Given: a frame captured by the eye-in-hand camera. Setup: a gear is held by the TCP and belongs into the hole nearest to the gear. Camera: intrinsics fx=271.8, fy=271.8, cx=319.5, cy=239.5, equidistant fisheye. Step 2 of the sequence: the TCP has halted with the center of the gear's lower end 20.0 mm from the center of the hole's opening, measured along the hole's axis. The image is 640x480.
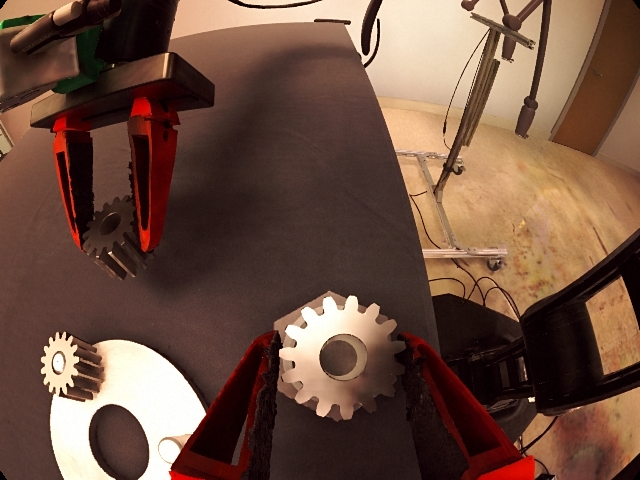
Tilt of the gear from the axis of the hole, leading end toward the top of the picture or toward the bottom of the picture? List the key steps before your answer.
Leading end at (338, 358)
20 mm back along its center line: (342, 357)
If it were straight, that would be at (343, 347)
The difference has a component of 9.6 px toward the bottom of the picture
At about 2.82 px/mm, that's 9.6 / 2.82 = 3.4 mm
Its upper end leans asin(3.4 / 20) = 10° that way, so its leading end points toward the top of the picture
=> up
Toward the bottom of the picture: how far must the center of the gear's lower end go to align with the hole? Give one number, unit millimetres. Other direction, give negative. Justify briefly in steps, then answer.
Leading end at (338, 358), hole at (333, 352)
Gap along the axis ≈ 20.0 mm
Pushed straight in, it lands at (335, 365)
Its miss has a component of 12.7 px toward the bottom of the picture
Scale that way ≈ 1.99 px/mm
Offset = 12.7 / 1.99 = 6.4 mm
=> -6.4
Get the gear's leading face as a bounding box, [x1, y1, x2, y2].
[287, 308, 388, 407]
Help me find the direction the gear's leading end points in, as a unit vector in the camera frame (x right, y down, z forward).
[0.00, 0.43, 0.90]
